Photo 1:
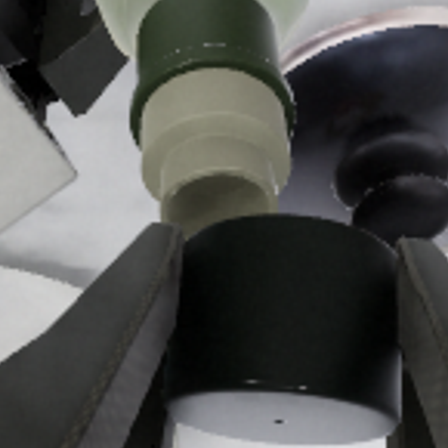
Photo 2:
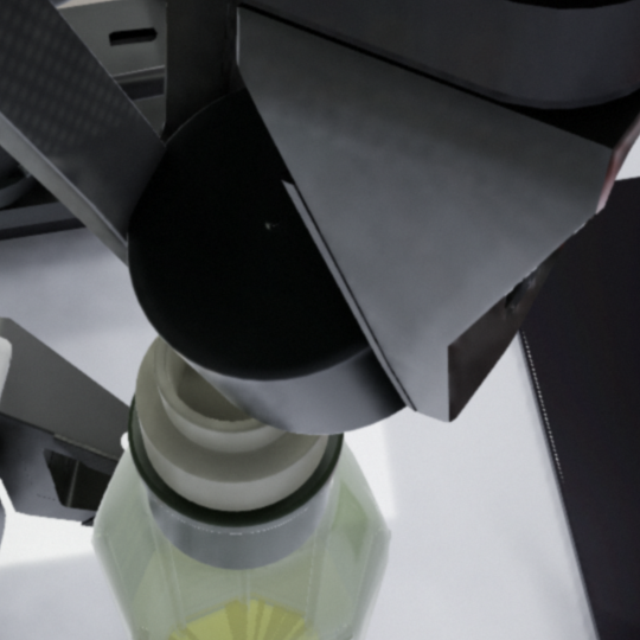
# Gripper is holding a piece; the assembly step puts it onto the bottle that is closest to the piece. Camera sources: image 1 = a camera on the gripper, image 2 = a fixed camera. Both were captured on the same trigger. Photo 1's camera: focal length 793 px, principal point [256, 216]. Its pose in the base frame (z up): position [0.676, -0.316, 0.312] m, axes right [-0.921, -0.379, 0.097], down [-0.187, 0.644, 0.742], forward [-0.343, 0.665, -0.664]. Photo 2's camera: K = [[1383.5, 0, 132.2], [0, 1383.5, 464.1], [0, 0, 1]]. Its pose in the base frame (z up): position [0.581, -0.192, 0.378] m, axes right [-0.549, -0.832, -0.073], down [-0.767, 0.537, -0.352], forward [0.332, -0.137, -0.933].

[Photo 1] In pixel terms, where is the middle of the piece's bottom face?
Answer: [289, 263]
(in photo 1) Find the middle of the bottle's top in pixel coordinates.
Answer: [220, 211]
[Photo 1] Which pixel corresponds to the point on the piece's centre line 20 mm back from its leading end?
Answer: [280, 406]
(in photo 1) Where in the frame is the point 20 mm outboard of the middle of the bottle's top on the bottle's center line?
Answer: [229, 317]
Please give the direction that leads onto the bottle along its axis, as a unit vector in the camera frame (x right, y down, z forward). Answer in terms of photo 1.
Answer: [-0.10, -0.74, 0.66]
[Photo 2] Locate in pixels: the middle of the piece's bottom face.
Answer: [327, 300]
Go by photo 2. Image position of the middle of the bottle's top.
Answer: [232, 358]
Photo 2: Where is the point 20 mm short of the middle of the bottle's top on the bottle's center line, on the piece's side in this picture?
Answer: [231, 277]
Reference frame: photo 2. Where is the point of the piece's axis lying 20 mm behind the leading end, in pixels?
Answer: [280, 230]
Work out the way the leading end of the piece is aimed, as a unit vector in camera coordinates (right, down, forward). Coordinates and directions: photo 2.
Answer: [0.35, 0.22, 0.91]
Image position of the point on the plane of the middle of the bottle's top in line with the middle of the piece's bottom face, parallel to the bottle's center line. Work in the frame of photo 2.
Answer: [320, 360]
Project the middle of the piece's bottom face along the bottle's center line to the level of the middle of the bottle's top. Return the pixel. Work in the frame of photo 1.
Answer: [277, 184]
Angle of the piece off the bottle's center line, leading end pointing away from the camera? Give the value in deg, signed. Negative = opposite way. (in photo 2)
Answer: 8.1
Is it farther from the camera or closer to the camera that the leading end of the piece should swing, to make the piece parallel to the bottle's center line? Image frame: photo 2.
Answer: closer
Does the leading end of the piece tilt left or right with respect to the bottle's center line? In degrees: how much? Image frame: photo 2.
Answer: right, 15.8°
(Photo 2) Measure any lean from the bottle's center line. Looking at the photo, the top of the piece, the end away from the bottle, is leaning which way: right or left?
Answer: left
